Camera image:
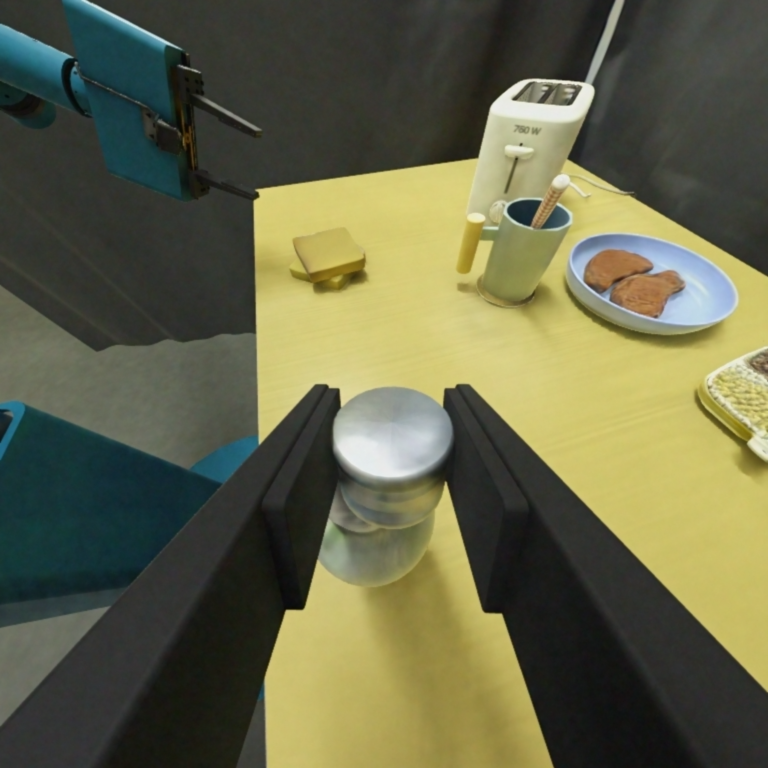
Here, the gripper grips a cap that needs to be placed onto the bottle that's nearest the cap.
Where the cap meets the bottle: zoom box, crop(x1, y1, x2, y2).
crop(280, 350, 540, 610)
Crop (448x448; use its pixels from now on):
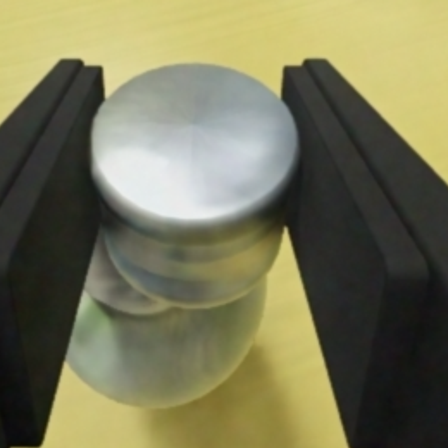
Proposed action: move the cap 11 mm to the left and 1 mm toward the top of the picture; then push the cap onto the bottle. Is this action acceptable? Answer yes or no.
No. Swing the cap's back end 19.9° toward the bottom of the picture, pivoting on its lower end. Then make that move, and slide it straight on.
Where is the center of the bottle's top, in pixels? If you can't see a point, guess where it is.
(133,222)
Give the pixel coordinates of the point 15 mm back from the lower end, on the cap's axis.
(193,160)
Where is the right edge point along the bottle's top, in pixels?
(208,221)
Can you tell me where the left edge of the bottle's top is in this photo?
(58,222)
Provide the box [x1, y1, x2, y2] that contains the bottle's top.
[59, 151, 208, 306]
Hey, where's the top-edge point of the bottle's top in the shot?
(137,150)
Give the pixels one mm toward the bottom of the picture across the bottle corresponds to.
5.7
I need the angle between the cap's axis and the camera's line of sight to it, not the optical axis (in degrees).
32.6
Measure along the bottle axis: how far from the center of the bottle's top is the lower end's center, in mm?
Hard to tell from nearly end-on: roughly 4 to 15 mm. A side view would help.
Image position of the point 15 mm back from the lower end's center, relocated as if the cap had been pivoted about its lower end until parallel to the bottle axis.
(193,194)
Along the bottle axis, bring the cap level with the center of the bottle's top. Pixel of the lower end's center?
(192,229)
